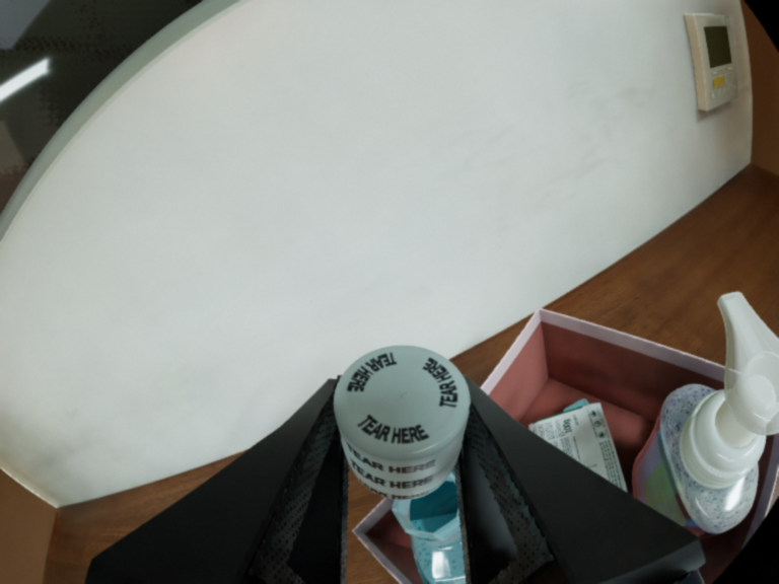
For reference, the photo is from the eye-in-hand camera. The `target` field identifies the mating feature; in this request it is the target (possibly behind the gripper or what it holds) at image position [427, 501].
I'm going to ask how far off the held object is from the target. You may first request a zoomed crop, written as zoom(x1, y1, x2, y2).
zoom(290, 344, 530, 584)
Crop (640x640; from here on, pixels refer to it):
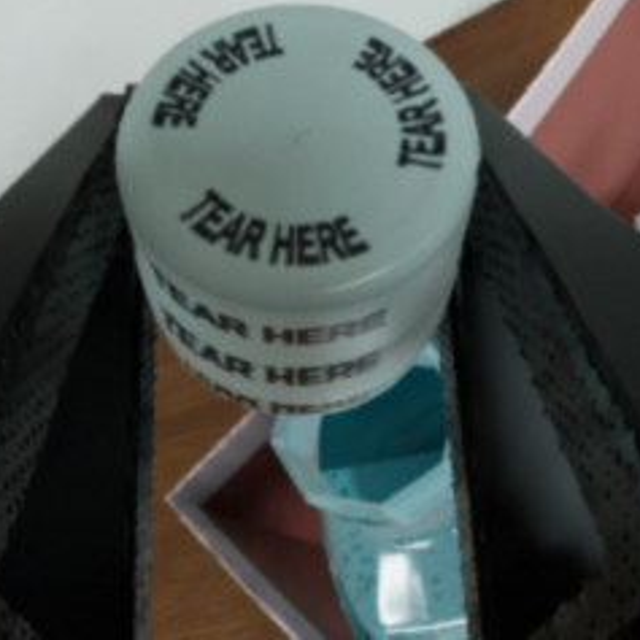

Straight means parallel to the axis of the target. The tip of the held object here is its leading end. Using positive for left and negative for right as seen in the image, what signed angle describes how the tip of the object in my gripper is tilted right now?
22°

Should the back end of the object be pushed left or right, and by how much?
Left, 22°

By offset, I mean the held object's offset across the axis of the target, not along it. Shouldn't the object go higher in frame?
No
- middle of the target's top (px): (366, 419)
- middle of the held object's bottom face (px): (299, 287)
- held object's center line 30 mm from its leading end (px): (297, 149)
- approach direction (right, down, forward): [0.41, 0.72, 0.57]
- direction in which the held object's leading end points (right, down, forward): [0.04, 0.77, 0.63]
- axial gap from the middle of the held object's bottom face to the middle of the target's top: 23 mm
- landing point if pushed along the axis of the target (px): (364, 348)
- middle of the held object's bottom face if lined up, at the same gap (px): (298, 371)
